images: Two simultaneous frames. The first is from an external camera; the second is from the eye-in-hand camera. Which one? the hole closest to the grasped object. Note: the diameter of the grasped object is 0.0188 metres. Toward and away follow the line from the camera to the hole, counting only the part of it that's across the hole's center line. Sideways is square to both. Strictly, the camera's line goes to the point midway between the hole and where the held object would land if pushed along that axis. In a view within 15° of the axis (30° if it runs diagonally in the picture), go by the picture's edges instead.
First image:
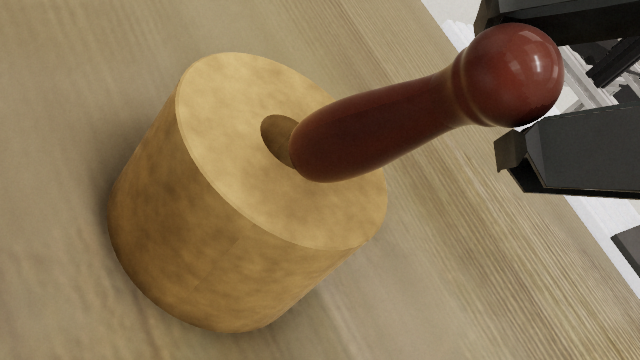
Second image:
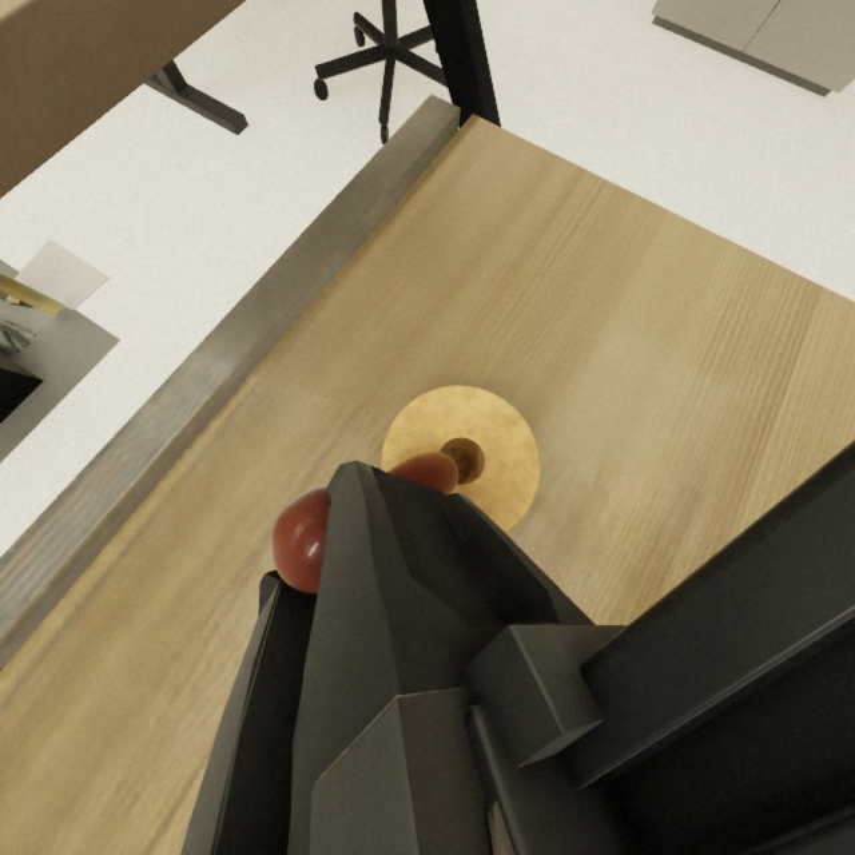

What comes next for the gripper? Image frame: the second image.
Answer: Tilt the grasped object's back end 23° to the right and 14° toward the top of the picture, pivoting on its leading end. Shift the grasped object 10.5 mm to the right and 5.9 mm toward the top of the picture. Then slide it straight in.
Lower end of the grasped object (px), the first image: (314, 151)
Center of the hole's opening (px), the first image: (291, 142)
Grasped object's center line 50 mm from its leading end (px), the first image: (454, 97)
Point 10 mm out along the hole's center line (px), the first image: (311, 119)
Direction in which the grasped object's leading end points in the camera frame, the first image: [-0.55, 0.17, 0.82]
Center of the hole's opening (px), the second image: (461, 460)
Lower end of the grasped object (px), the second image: (438, 473)
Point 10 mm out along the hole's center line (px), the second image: (465, 458)
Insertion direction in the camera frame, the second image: [-0.03, 0.21, 0.98]
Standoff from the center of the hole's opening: 10.0 mm
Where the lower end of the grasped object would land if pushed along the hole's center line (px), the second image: (437, 474)
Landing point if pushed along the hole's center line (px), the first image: (293, 174)
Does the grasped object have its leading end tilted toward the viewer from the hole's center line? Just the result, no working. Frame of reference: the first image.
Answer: No
